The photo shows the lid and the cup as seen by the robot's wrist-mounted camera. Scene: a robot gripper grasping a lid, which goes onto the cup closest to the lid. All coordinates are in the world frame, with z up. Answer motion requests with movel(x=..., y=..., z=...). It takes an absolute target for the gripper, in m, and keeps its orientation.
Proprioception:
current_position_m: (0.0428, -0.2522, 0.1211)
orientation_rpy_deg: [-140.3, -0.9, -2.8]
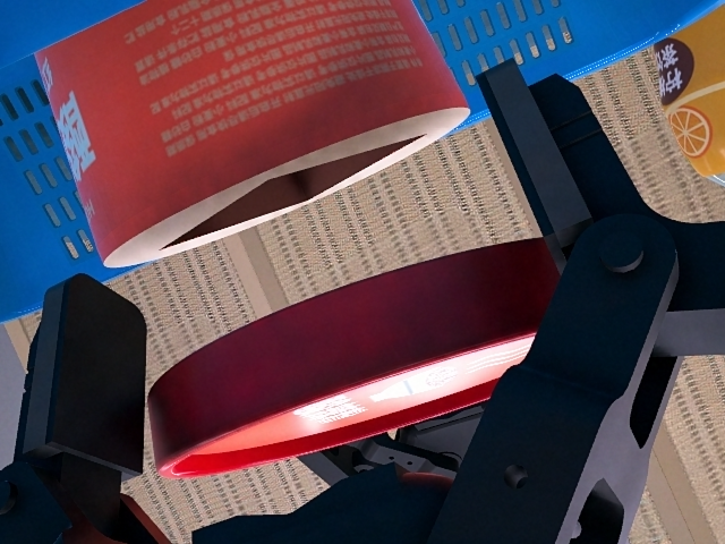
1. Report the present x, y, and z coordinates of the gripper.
(0.0428, -0.2522, 0.1211)
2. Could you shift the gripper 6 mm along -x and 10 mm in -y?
movel(x=0.0368, y=-0.2622, z=0.1211)
